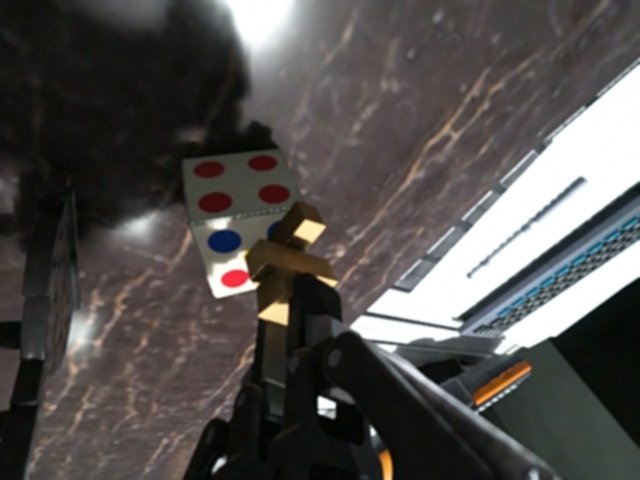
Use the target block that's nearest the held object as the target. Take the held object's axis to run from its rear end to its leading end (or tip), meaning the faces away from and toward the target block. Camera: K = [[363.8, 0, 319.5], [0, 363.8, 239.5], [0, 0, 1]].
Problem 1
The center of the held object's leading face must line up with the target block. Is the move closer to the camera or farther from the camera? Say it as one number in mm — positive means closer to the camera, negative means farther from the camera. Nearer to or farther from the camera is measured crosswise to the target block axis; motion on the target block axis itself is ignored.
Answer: 2.5

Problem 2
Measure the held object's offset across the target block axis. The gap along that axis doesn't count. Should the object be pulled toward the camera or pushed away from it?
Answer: pulled

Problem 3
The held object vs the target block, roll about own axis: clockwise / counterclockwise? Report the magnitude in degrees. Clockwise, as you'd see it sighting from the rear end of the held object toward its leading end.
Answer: 10° clockwise

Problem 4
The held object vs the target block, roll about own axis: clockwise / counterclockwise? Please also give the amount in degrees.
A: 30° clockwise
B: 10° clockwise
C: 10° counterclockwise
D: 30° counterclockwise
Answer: B

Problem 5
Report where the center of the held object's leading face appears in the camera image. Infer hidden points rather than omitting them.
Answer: [297, 290]

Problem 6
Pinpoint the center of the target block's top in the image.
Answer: [296, 281]

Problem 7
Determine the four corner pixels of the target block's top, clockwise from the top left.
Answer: [265, 261], [338, 281], [322, 298], [248, 282]

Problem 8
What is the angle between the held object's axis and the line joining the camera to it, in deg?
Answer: 54

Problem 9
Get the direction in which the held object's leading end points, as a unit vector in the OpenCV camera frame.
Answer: [-0.18, -0.71, 0.68]

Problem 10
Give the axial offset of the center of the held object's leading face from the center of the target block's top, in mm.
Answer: 2.8

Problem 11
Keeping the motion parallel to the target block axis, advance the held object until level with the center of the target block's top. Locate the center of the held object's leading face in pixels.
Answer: [295, 285]

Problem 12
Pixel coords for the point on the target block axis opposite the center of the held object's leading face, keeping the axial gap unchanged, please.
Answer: [298, 286]
